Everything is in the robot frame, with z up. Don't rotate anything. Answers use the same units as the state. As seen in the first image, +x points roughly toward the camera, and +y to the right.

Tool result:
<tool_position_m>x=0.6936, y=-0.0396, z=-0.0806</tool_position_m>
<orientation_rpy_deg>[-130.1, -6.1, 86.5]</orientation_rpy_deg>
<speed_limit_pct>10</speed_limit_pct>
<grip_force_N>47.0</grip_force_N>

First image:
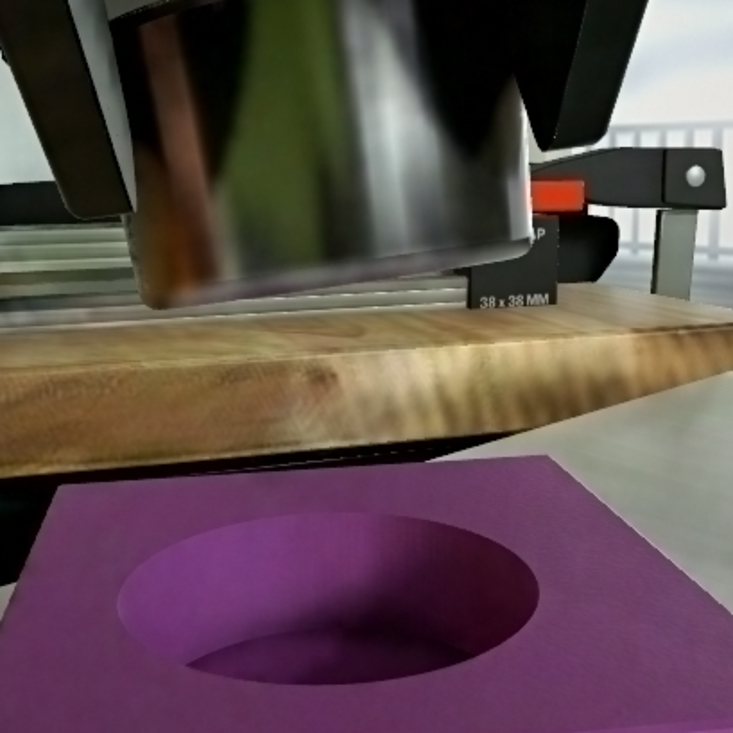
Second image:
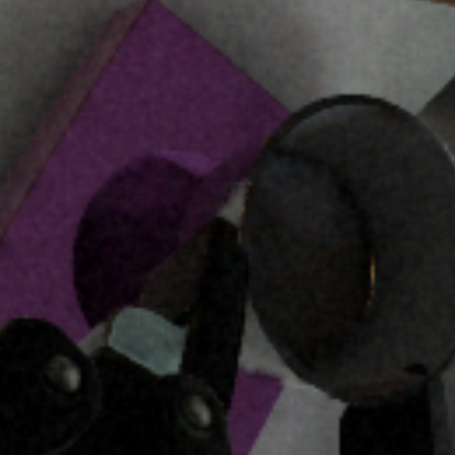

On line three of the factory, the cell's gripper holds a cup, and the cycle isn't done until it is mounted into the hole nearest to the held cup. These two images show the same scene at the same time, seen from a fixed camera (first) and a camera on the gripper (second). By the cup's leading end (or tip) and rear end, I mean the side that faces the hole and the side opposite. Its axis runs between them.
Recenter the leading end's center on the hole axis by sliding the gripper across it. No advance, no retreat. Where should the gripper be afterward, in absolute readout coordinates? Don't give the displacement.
x=0.6972, y=-0.0425, z=-0.0806
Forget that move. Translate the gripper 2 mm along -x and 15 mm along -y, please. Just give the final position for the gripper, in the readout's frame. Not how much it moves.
x=0.6916, y=-0.0546, z=-0.0806
